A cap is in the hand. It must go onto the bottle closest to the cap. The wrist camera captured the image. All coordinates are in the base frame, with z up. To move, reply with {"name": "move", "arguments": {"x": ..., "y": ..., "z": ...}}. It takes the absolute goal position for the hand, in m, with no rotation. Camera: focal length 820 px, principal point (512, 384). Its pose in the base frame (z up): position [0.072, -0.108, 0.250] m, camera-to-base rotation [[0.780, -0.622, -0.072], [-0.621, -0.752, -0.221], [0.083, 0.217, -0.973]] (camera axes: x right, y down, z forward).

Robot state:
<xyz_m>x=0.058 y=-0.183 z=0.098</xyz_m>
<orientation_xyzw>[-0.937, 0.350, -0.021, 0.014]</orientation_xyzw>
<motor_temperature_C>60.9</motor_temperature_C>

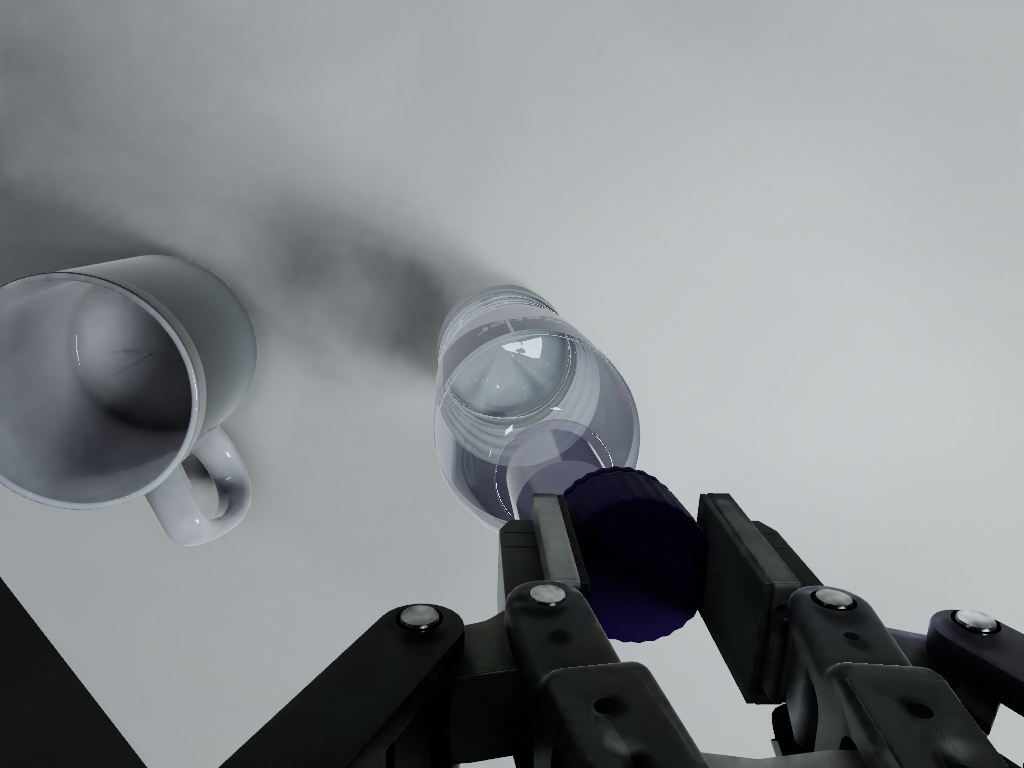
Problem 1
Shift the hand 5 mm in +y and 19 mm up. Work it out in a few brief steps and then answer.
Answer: Now at x=0.058 y=-0.183 z=0.098
Move by x=0.000 y=0.005 z=0.019
x: 0.058 + 0.000 = 0.058
y: -0.183 + 0.005 = -0.178
z: 0.098 + 0.019 = 0.117
=> {"name": "move", "arguments": {"x": 0.058, "y": -0.178, "z": 0.117}}

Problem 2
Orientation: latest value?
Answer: [-0.937, 0.350, -0.021, 0.014]

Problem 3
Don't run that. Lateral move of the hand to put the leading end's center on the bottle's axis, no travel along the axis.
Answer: {"name": "move", "arguments": {"x": 0.052, "y": -0.176, "z": 0.098}}
